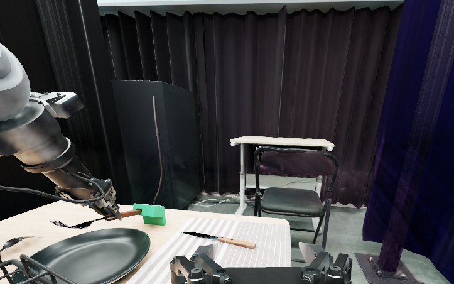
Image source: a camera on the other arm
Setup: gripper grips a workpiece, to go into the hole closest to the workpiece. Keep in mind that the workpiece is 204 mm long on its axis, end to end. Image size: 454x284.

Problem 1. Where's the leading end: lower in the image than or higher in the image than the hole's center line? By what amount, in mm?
Hard to tell from this view: somewhere between 6.0 mm higher and 5.0 mm lower. I'd look again from closer, or from another side.
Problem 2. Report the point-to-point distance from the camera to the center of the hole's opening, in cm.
62.1 cm
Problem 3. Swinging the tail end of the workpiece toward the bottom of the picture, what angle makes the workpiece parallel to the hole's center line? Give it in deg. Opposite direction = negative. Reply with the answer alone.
-8
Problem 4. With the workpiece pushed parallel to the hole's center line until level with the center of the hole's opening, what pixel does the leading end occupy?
[138, 211]
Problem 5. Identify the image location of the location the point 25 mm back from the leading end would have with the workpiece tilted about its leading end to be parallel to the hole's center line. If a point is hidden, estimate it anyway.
[130, 211]
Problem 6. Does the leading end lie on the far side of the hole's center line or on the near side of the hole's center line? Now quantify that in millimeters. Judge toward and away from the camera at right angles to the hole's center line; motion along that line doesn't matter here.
Unclear from this view: probably between 3.0 mm to the near side and 9.0 mm to the far side. A closer look or another angle would help.
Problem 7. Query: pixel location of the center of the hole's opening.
[138, 210]
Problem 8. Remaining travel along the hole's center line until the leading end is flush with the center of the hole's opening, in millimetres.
Unclear at this size: about 0 to 51 mm. A closer look would help.
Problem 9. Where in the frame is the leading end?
[137, 211]
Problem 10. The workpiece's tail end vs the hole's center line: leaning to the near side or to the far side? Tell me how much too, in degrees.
Near side, 1°
